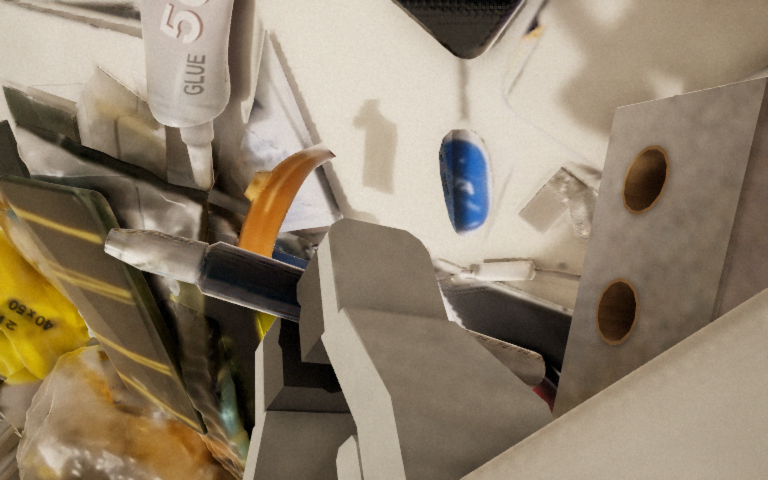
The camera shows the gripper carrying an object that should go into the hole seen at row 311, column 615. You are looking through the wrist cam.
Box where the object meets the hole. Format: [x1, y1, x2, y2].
[410, 170, 720, 480]
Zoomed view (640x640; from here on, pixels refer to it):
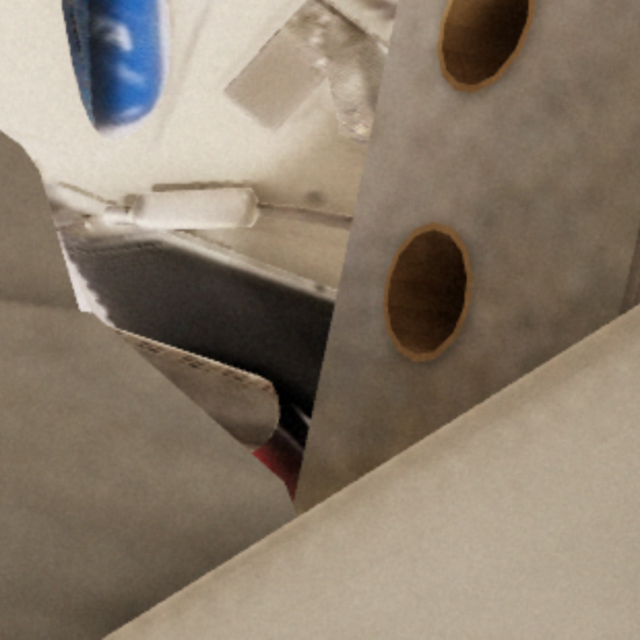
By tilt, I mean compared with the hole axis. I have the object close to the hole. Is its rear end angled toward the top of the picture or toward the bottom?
Top
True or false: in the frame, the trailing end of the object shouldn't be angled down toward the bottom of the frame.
False
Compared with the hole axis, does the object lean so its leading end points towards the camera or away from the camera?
away
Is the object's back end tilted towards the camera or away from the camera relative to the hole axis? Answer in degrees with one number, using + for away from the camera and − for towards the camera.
-10
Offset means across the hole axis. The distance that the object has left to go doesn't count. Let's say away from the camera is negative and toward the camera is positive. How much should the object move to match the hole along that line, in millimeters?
+4 mm
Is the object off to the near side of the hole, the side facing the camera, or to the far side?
far
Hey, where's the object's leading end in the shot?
[261, 417]
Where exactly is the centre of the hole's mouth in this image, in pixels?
[424, 291]
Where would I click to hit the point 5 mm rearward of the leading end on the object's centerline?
[219, 404]
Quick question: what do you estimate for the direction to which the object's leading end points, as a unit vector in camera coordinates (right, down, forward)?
[0.90, 0.33, 0.30]
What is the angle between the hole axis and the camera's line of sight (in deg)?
56
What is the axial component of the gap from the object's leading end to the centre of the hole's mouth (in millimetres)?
14
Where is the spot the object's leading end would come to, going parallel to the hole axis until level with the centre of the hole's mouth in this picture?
[392, 432]
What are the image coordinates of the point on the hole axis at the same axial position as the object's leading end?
[292, 272]
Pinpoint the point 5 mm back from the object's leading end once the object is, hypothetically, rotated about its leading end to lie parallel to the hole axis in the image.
[213, 411]
